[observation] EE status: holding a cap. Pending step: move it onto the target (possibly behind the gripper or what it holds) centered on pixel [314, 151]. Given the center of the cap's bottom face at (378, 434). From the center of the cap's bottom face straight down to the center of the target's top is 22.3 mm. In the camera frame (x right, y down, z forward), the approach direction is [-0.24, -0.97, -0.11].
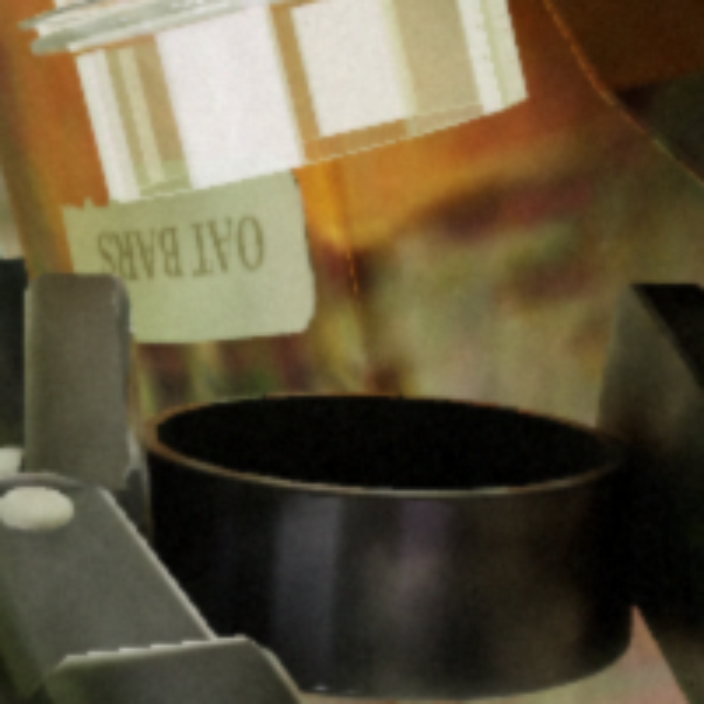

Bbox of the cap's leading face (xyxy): [132, 386, 634, 494]
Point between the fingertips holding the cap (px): (357, 386)
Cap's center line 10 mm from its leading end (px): (375, 558)
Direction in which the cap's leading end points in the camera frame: [0.00, -0.98, -0.18]
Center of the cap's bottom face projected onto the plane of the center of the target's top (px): (316, 154)

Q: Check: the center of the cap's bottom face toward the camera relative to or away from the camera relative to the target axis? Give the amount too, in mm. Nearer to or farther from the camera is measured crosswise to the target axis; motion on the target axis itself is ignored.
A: Hard to tell from this view: probably between 17.0 mm toward and 5.0 mm away. A closer look or another angle would help.

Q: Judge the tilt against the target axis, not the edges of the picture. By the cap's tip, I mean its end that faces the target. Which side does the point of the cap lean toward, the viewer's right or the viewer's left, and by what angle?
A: The viewer's right, 14°

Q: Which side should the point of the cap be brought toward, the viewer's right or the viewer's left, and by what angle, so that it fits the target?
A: The viewer's left, 14°

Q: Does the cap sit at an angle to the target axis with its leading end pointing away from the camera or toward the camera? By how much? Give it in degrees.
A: 2 degrees toward

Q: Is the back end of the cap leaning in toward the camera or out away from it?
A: away
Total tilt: 14 degrees
